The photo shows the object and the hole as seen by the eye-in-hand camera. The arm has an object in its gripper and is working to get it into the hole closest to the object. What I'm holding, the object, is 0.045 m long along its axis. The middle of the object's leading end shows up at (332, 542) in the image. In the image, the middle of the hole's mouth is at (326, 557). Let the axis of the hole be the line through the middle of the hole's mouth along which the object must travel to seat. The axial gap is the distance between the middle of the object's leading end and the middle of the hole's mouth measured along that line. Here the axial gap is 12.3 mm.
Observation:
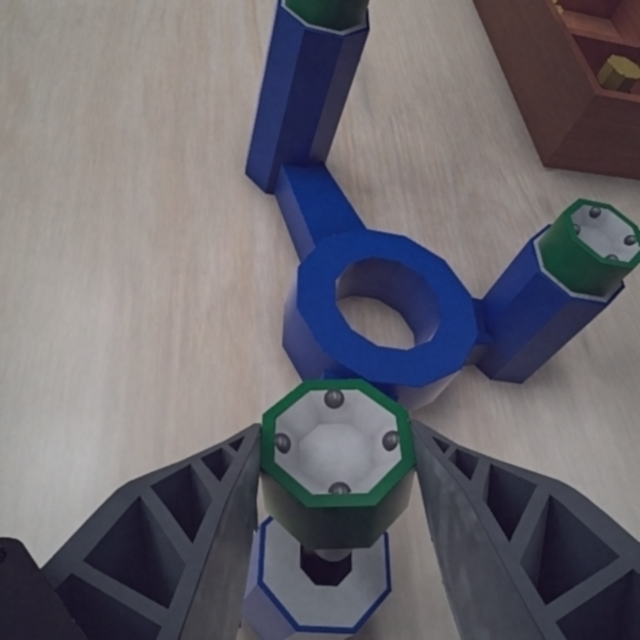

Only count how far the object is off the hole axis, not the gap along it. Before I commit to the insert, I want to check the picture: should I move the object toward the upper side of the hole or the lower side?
Move it toward the lower side in the picture.

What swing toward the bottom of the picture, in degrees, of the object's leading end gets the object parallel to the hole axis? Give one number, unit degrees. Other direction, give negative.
-12

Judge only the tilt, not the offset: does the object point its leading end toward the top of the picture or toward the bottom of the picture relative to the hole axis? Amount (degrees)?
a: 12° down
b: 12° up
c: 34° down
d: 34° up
a

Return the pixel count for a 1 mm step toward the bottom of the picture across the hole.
3.9

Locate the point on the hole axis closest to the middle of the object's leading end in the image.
(338, 545)

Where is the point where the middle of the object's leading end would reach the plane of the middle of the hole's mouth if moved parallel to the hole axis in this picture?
(320, 554)

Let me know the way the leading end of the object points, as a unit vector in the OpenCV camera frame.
[0.00, 0.72, 0.69]

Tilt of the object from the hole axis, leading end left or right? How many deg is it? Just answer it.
Right, 14°

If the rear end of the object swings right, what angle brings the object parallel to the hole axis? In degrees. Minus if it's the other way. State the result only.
14
